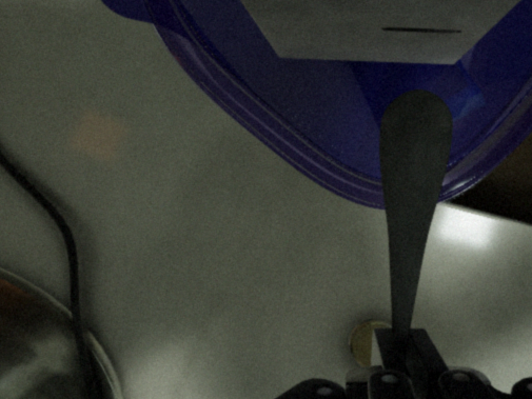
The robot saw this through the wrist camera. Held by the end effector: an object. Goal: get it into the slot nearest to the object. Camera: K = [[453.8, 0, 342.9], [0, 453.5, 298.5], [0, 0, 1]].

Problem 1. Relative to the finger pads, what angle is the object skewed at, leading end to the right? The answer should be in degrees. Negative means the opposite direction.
0
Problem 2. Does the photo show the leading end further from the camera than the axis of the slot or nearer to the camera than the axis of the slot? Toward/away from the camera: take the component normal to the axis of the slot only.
Nearer
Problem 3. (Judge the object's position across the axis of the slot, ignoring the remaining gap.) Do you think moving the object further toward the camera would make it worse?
Yes
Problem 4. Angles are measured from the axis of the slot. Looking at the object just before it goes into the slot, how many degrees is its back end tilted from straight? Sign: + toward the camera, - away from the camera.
-4°
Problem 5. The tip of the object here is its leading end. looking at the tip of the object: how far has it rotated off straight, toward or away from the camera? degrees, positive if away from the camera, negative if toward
-4°
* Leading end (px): (419, 89)
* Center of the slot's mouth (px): (421, 30)
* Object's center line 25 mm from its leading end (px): (412, 176)
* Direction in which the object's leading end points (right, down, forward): [0.03, -0.93, -0.36]
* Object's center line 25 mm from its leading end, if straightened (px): (412, 176)
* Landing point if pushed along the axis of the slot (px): (424, 24)
